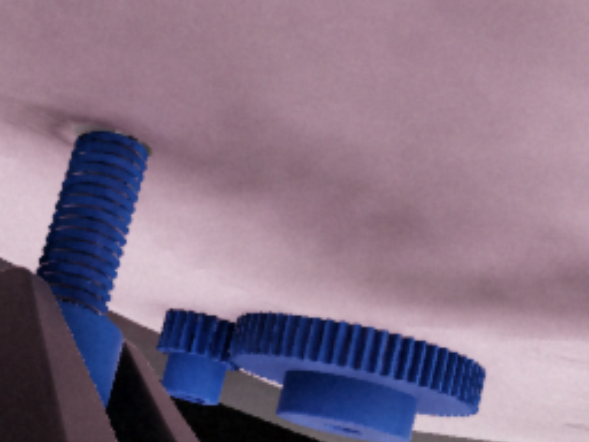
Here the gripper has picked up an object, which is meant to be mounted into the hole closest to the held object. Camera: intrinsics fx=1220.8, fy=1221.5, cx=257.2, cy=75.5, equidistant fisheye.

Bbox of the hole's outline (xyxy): [72, 125, 150, 157]
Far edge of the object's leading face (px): (107, 165)
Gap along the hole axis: 1.5 mm
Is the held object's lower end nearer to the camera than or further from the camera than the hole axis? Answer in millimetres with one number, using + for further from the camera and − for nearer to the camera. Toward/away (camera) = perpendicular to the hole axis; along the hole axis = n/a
-2.6
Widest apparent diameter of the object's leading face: 76 px
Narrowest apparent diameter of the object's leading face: 34 px
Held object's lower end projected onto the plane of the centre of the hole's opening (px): (116, 136)
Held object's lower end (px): (112, 149)
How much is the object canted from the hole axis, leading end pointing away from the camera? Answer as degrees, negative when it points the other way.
+11
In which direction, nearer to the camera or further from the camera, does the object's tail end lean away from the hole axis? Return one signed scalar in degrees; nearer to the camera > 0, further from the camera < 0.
+11
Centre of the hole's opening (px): (111, 142)
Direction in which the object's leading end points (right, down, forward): [0.19, -0.83, 0.53]
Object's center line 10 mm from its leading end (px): (88, 232)
